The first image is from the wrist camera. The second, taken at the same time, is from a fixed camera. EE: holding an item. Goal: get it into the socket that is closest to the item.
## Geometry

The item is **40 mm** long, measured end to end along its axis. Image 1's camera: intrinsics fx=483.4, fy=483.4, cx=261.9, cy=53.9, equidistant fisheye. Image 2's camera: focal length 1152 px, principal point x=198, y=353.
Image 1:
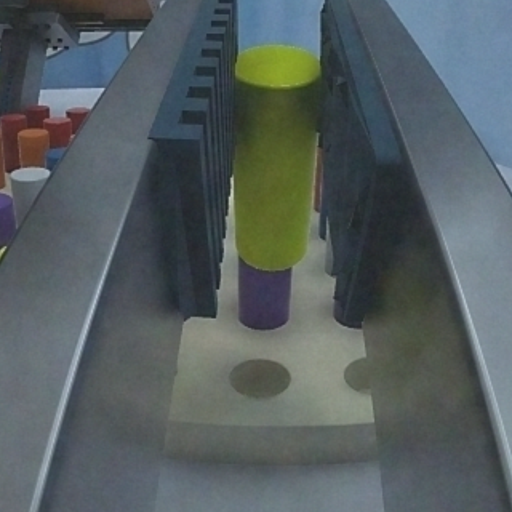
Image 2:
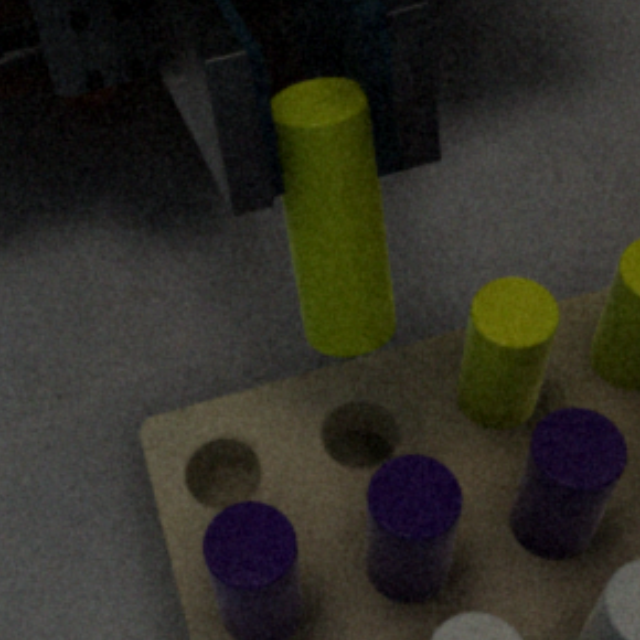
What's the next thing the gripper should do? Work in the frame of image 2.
Swing the item's upper end 7° right and 20° towards the camera, pivoting on its leading end. Move the item 1.7 mm right and 0.6 mm away from the camera. Then guide it straight in.
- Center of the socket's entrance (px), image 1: x=260, y=377
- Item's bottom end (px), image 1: x=271, y=244
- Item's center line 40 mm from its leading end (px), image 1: x=276, y=65
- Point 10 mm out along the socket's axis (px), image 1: x=260, y=346
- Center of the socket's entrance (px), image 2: x=359, y=433
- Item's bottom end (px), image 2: x=350, y=330
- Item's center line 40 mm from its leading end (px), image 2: x=317, y=101
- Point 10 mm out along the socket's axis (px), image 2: x=360, y=407
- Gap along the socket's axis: 36.6 mm
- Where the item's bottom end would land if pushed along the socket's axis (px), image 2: x=350, y=436
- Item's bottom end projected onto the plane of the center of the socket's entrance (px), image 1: x=268, y=377
